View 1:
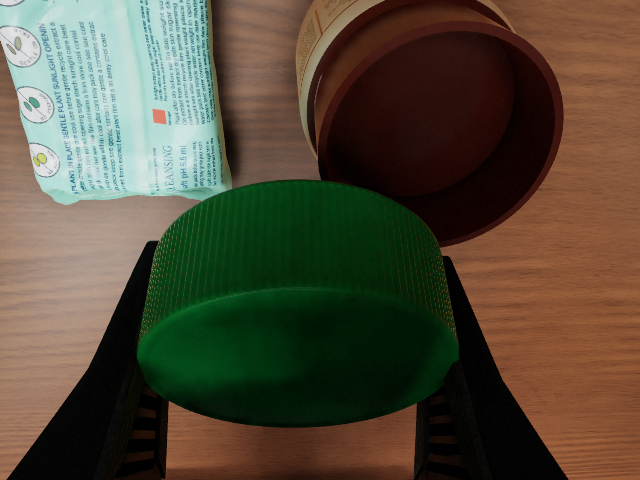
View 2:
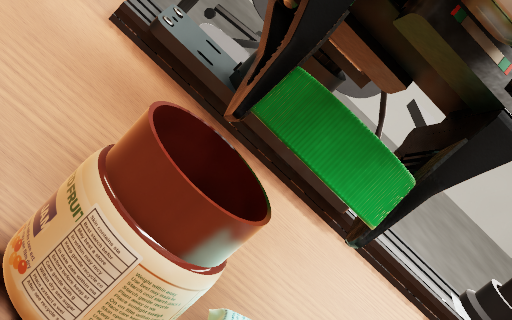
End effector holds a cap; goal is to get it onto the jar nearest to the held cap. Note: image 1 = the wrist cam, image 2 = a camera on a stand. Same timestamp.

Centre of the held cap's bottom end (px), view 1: [299, 279]

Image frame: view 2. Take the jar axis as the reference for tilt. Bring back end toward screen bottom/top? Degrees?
Toward screen bottom, 2°

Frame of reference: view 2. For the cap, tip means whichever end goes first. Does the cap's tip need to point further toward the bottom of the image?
No
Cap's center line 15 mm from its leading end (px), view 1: [299, 335]
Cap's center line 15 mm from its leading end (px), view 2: [336, 140]
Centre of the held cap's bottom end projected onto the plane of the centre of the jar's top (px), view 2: [282, 193]
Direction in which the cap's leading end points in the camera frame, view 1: [-0.03, -0.78, 0.63]
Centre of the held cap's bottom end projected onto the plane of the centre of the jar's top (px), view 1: [297, 242]
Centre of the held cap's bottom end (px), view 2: [309, 168]
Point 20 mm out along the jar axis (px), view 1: [464, 193]
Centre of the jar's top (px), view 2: [211, 161]
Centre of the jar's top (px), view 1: [440, 151]
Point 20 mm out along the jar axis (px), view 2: [250, 123]
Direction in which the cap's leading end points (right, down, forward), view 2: [-0.70, 0.71, 0.04]
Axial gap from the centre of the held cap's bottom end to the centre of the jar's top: 15 mm

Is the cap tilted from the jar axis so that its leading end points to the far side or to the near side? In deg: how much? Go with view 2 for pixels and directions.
Near side, 15°

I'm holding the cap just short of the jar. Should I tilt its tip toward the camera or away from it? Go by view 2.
Away from the camera.

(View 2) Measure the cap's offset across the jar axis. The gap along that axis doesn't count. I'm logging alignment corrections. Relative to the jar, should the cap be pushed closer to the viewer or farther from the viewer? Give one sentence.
It should be pushed closer to the viewer.

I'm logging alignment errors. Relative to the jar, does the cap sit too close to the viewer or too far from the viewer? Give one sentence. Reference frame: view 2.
It sits too far from the viewer.

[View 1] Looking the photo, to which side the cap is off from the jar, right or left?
Left

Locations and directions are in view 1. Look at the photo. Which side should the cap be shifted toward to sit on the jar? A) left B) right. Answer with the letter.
B
